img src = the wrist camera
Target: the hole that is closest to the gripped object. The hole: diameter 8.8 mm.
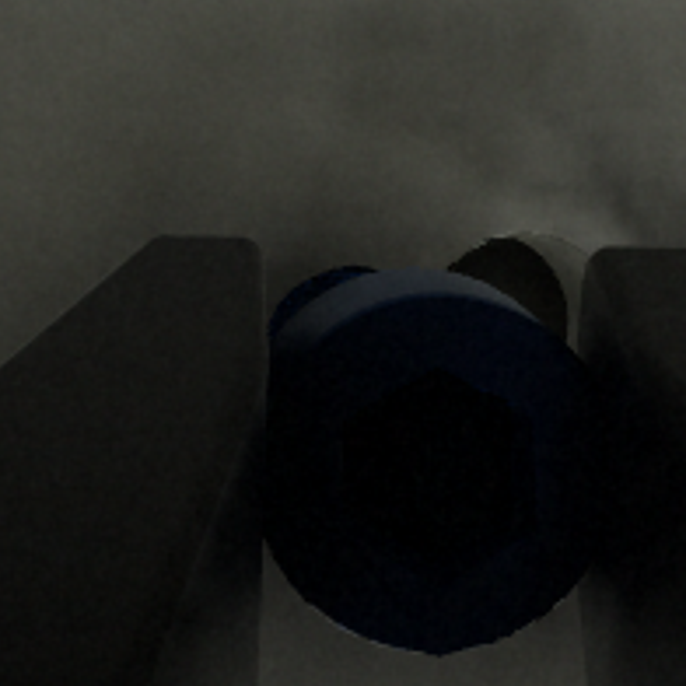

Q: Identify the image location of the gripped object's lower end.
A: (351, 357)
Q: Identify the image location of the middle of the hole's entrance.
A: (525, 335)
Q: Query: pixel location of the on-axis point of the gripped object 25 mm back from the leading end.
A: (427, 460)
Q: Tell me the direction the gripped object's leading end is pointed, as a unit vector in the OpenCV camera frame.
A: [-0.06, -0.07, 1.00]
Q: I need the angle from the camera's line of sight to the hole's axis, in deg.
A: 10°
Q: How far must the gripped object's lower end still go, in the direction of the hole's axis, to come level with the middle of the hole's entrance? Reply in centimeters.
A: Can't tell exactly when looking along the axis: roughly 0.00 to 0.40 cm. A side view would help.
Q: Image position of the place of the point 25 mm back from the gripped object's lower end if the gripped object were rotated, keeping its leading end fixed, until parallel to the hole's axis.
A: (431, 398)
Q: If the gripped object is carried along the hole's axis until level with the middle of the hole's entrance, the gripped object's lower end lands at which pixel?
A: (347, 354)
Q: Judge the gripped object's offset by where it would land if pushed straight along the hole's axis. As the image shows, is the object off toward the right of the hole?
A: No
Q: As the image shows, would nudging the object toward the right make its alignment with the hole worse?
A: No
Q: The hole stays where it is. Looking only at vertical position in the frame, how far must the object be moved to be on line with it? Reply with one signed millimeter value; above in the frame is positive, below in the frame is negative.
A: +0.8 mm
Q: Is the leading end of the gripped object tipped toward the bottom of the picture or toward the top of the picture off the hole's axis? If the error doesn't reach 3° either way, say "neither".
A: Up
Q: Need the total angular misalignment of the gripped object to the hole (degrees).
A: 5°
